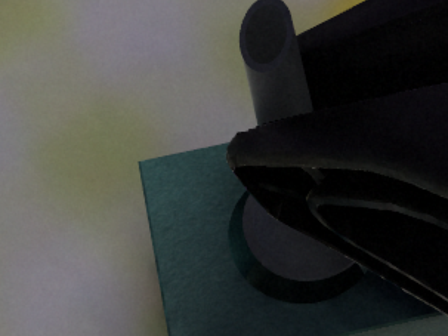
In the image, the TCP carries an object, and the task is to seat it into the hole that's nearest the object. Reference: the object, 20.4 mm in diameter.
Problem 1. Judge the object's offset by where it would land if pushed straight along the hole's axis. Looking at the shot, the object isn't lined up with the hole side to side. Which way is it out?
Right
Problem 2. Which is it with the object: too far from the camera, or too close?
Too far from the camera, 1.4 mm.
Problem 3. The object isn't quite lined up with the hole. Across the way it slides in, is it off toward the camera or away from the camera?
away
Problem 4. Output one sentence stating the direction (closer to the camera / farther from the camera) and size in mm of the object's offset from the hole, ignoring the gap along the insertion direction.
The object is 1.4 mm farther from the camera.
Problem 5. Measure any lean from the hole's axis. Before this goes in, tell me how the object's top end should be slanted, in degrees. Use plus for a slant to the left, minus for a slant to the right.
-5°
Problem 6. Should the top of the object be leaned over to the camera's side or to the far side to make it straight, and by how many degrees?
To the camera's side, 2 degrees.
